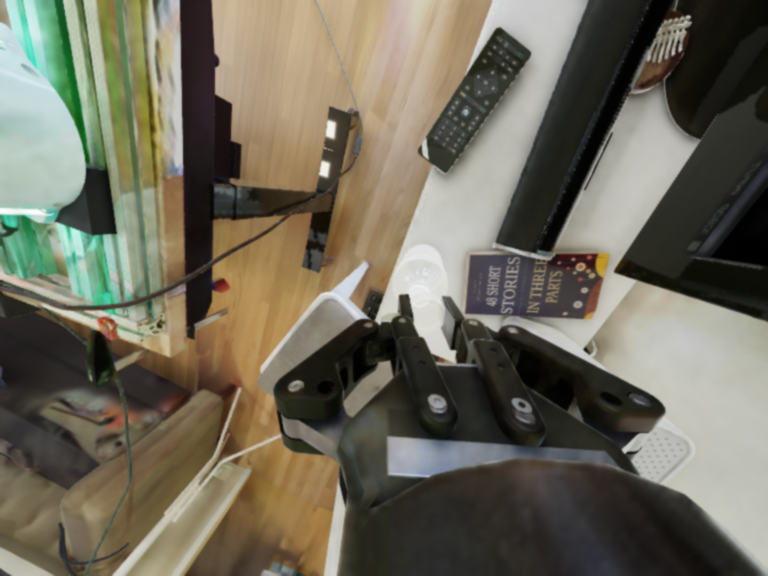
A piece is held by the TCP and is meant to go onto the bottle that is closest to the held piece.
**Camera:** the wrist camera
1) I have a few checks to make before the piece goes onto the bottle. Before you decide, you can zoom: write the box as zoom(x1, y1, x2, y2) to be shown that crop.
zoom(390, 240, 490, 340)
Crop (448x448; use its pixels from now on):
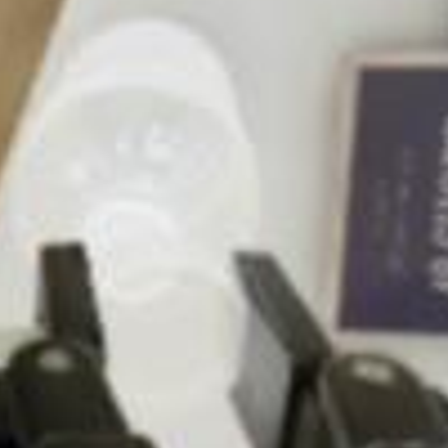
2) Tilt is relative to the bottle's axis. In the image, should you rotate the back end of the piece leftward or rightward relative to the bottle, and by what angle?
Leftward, 10°
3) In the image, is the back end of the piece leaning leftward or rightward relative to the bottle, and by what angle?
Rightward, 10°
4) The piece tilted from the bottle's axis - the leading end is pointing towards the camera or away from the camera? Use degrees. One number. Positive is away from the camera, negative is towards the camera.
+1
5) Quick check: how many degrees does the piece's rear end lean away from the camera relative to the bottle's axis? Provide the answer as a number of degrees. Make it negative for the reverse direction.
-1
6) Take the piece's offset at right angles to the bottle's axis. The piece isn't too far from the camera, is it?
No, it isn't.
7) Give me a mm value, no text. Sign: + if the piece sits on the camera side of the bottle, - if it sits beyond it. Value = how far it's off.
9.2
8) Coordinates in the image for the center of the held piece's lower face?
(152, 315)
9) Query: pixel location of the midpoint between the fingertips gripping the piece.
(148, 303)
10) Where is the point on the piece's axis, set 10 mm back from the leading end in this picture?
(162, 340)
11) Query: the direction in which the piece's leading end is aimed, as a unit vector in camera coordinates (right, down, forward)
[0.01, -0.29, 0.96]
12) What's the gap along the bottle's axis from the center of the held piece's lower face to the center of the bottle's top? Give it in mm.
Can't tell exactly from this far: about 49 to 72 mm. A closer look would help.
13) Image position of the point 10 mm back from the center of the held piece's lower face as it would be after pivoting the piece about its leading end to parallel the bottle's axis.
(151, 341)
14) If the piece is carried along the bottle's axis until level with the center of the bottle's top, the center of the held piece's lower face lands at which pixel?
(154, 217)
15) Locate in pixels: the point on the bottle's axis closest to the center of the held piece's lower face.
(119, 364)
